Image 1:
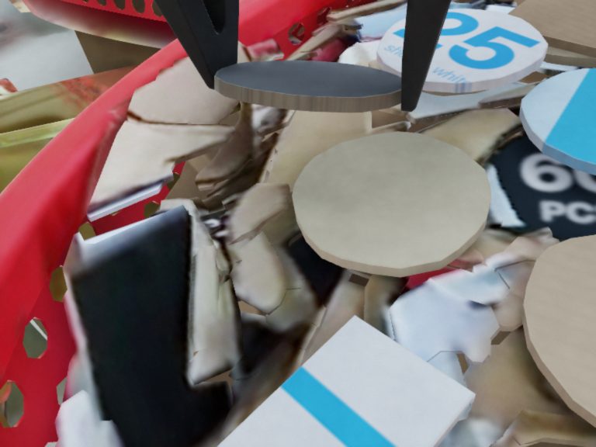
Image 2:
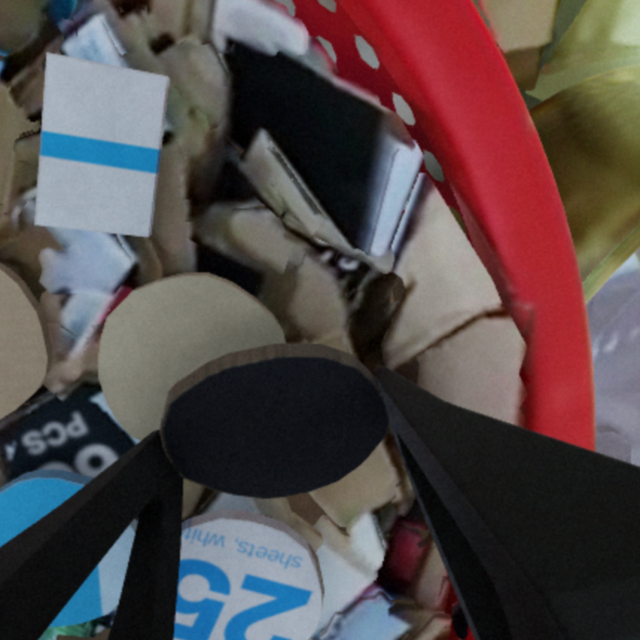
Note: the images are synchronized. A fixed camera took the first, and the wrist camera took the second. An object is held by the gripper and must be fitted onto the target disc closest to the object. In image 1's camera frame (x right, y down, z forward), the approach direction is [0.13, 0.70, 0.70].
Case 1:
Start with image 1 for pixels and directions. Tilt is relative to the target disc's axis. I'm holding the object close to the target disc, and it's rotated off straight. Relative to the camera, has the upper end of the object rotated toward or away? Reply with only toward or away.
away
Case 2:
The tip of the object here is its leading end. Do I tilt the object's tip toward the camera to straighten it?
No.
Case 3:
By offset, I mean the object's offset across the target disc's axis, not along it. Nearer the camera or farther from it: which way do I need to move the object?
Nearer the camera.
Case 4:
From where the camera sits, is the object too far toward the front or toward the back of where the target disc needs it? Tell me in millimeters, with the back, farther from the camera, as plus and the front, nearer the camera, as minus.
+12.9 mm
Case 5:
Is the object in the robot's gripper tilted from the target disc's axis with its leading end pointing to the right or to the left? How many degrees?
9 degrees left
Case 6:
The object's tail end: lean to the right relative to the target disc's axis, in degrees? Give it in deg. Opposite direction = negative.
9
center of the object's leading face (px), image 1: [311, 88]
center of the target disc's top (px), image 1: [389, 190]
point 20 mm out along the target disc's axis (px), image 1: [389, 136]
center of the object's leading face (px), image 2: [275, 421]
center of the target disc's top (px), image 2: [192, 370]
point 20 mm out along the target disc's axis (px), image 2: [181, 405]
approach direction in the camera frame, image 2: [-0.03, -0.18, 0.98]
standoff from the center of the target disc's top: 29.6 mm
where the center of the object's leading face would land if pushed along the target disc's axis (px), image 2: [271, 365]
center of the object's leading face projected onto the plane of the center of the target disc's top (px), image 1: [321, 169]
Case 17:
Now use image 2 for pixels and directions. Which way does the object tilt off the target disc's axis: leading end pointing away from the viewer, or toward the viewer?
toward
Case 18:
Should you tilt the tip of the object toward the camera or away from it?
away
